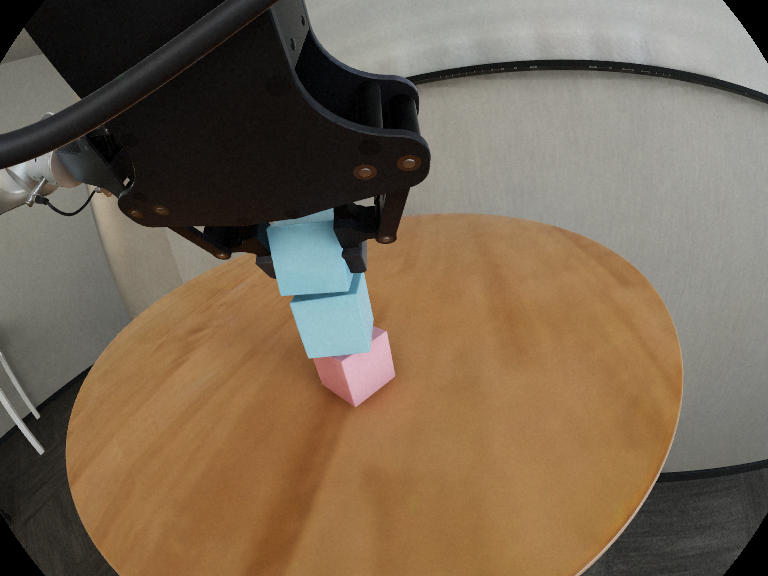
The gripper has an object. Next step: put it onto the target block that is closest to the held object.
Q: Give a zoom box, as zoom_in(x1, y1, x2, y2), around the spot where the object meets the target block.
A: zoom_in(230, 160, 390, 320)
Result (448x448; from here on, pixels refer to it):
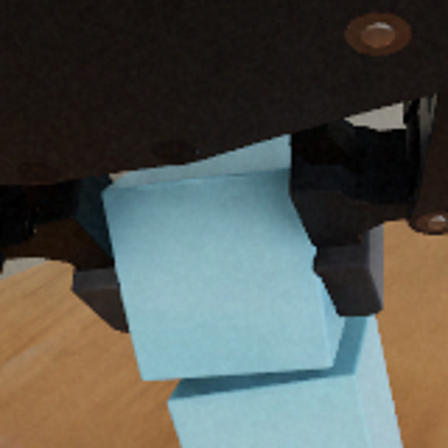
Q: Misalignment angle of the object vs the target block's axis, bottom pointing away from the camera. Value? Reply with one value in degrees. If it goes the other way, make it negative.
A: 2
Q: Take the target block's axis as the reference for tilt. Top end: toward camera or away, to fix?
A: away
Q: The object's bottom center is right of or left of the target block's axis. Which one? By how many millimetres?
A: 3.0 mm left
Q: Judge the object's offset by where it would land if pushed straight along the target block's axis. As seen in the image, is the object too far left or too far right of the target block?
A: Too far left
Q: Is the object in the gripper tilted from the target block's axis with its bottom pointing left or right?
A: Left
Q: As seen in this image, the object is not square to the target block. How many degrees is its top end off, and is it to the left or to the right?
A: 4 degrees, to the right
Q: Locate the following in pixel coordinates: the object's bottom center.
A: (254, 335)
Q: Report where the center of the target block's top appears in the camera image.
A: (275, 346)
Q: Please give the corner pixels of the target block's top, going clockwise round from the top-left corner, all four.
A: (212, 325), (373, 300), (356, 373), (164, 400)
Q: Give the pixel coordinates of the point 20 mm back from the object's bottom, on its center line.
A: (233, 218)
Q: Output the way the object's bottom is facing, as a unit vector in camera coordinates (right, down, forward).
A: [0.09, 0.90, 0.42]
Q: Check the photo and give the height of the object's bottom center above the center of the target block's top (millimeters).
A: 2.6
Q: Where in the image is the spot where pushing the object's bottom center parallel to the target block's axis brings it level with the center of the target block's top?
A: (257, 349)
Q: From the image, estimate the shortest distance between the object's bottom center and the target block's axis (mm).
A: 3.1
